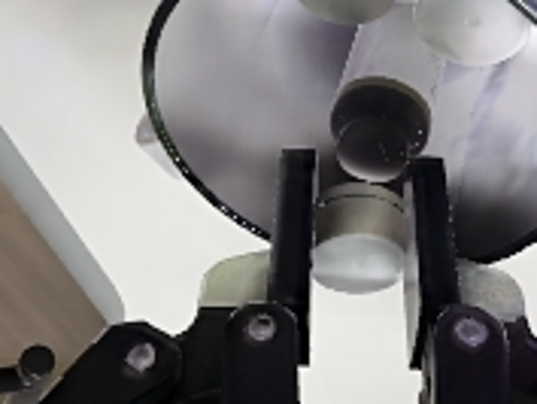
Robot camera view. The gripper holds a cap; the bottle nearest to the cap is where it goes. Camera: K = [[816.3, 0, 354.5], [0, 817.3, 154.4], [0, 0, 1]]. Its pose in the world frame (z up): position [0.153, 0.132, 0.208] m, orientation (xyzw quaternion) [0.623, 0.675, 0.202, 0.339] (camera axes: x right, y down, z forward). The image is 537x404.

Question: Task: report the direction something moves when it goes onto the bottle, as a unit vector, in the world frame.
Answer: [0.00, 0.00, -1.00]
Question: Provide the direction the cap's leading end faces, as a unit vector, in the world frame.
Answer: [-0.03, -0.21, -0.98]
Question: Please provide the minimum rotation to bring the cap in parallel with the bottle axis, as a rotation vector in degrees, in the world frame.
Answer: [12, -2, 0]
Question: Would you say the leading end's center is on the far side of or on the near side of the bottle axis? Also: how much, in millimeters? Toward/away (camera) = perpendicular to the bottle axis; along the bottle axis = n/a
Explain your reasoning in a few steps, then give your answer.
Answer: Leading end at (357, 214), bottle at (370, 157)
Gap along the axis ≈ 16.1 mm
Pushed straight on, it lands at (372, 162)
Its miss has a component of 4.4 px to the far side
Scale that way ≈ 3.03 px/mm
Offset = 4.4 / 3.03 = 1.5 mm
So: far side, 1.5 mm
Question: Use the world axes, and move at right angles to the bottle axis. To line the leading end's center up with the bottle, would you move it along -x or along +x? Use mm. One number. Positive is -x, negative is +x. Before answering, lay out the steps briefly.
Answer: Move right ≈ -0.6 mm, along [0.18, 0.98, 0.00]
Move to the far side ≈ -1.5 mm, along [0.98, -0.18, 0.00]
x: -0.6 × 0.18 + -1.5 × 0.98 = -1.6 mm
So: 1.6
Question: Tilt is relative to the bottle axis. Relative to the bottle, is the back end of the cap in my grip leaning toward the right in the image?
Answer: Yes
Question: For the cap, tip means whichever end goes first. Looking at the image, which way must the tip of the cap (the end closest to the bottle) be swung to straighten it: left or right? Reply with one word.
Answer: right
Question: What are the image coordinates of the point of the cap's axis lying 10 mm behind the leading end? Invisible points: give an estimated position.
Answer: (357, 252)
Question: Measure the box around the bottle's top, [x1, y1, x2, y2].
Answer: [336, 130, 405, 182]
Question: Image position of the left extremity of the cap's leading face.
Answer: (307, 209)
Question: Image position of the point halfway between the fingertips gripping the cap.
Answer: (359, 184)
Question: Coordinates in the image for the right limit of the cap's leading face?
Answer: (406, 220)
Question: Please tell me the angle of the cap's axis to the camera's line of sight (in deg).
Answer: 51 deg
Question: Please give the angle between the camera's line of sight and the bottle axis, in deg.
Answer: 46 deg
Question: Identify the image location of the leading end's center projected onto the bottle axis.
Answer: (356, 209)
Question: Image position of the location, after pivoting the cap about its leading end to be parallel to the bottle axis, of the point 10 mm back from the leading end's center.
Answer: (347, 251)
